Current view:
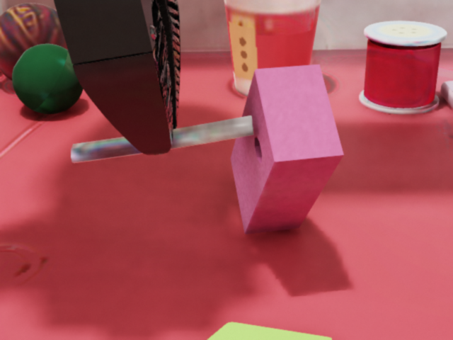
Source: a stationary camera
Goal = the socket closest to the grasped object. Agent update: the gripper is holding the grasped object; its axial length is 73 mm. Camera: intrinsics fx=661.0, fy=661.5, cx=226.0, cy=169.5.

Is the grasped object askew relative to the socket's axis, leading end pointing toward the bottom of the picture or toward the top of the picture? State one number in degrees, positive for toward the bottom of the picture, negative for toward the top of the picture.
-3
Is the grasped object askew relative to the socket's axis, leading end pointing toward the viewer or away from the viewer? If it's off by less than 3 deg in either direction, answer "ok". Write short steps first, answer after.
If it were straight, the grasped object would be seen about 77° from end-on
It's seen about 95° from end-on
Its tail end leans 95 - 77 = 18° away from the viewer, so its leading end points toward the viewer
So: toward
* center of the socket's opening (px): (258,149)
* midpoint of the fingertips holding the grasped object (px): (160,146)
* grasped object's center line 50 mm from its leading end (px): (127,144)
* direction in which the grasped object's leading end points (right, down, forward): [0.98, -0.15, -0.14]
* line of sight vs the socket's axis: 77 deg
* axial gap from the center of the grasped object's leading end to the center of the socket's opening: 1.5 mm
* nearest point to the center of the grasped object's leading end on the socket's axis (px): (254,150)
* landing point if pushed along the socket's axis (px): (256,124)
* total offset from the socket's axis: 9.8 mm
